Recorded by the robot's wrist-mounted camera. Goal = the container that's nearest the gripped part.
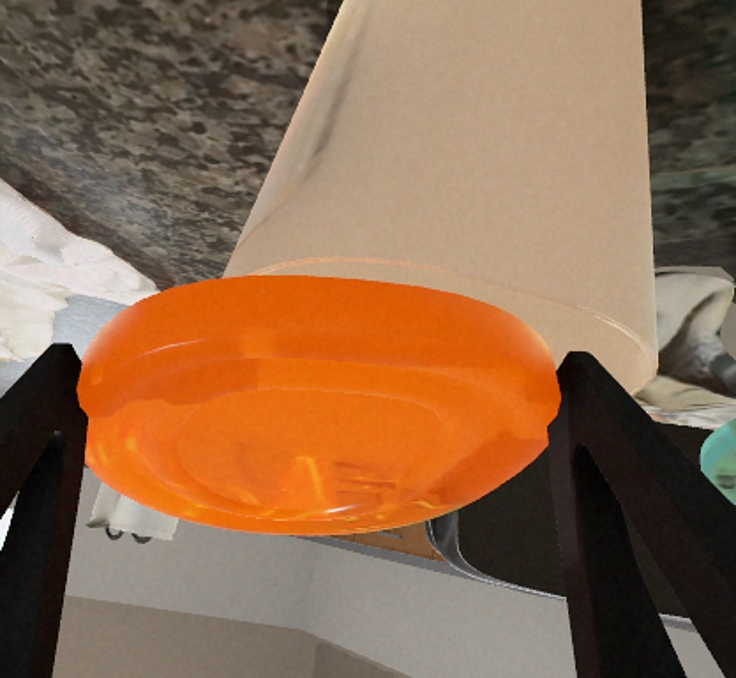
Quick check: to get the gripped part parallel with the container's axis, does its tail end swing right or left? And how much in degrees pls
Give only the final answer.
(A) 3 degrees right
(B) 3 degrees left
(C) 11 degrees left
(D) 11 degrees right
C
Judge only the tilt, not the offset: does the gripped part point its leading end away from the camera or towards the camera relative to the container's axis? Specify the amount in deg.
11 degrees away
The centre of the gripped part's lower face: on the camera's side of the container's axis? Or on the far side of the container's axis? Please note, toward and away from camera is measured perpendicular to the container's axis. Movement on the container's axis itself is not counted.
far side
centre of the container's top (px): x=384, y=375
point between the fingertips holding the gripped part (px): x=314, y=364
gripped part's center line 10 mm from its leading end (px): x=294, y=475
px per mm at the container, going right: 4.2
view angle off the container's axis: 73 degrees
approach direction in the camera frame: [0.23, -0.92, 0.31]
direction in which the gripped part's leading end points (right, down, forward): [0.04, -0.86, 0.50]
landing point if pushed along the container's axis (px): x=311, y=365
